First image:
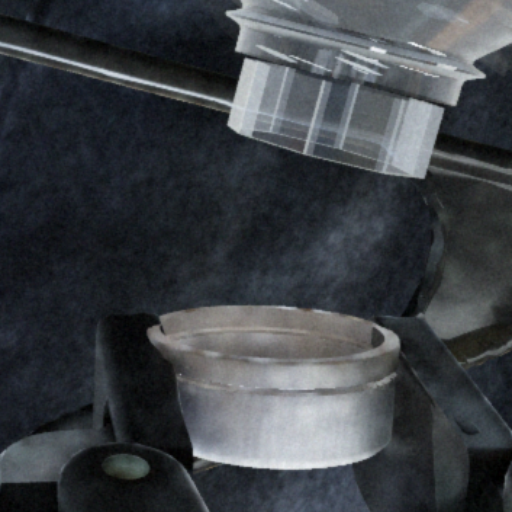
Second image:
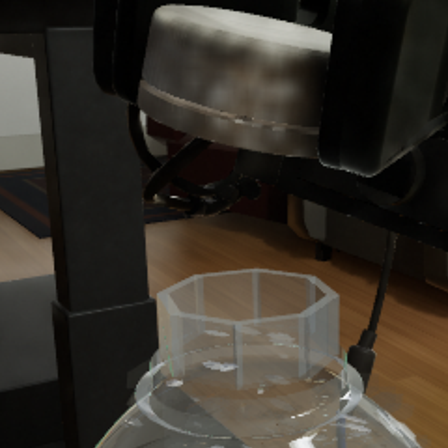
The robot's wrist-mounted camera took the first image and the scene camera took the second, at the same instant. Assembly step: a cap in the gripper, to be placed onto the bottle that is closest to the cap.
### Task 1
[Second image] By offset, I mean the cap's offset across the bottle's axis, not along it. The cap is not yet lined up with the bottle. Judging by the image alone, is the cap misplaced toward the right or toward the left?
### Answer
Toward the right
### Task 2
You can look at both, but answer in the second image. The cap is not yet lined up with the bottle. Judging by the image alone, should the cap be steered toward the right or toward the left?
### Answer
Toward the left
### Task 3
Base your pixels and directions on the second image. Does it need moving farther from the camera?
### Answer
No.
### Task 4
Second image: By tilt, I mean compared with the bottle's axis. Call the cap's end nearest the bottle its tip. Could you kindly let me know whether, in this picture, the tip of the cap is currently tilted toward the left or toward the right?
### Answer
The tip is tilted toward the left.
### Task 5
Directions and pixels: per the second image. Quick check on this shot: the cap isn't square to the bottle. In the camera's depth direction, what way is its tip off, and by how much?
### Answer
Away from the camera, 5°
